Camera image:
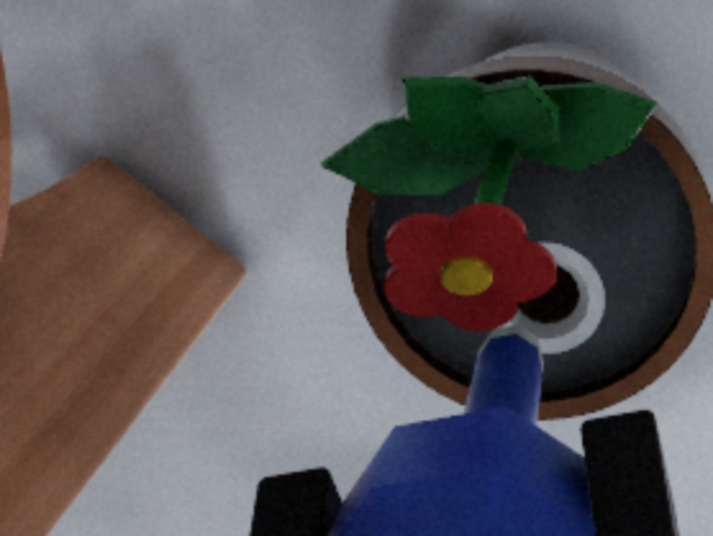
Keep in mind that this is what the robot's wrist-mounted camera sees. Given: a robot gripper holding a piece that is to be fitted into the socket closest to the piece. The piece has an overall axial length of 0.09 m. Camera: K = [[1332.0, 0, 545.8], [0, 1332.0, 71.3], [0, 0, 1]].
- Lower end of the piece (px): [512, 350]
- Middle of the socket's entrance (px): [545, 298]
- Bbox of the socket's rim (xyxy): [504, 260, 586, 336]
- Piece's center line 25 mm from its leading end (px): [502, 408]
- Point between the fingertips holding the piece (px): [469, 511]
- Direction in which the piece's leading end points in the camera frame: [0.04, -0.14, 0.99]
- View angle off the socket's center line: 24 degrees
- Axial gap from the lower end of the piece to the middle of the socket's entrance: 23.0 mm
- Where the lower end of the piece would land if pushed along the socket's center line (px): [524, 293]
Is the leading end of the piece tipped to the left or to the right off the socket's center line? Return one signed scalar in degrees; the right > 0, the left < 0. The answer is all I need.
-1
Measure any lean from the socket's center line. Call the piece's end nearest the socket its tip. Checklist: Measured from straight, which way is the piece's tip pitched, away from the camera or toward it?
The tip is pitched 7° away from the camera.
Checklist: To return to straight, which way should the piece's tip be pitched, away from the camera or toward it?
The tip should be pitched 7° toward the camera.
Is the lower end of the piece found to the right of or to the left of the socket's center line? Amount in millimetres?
3.8 mm left
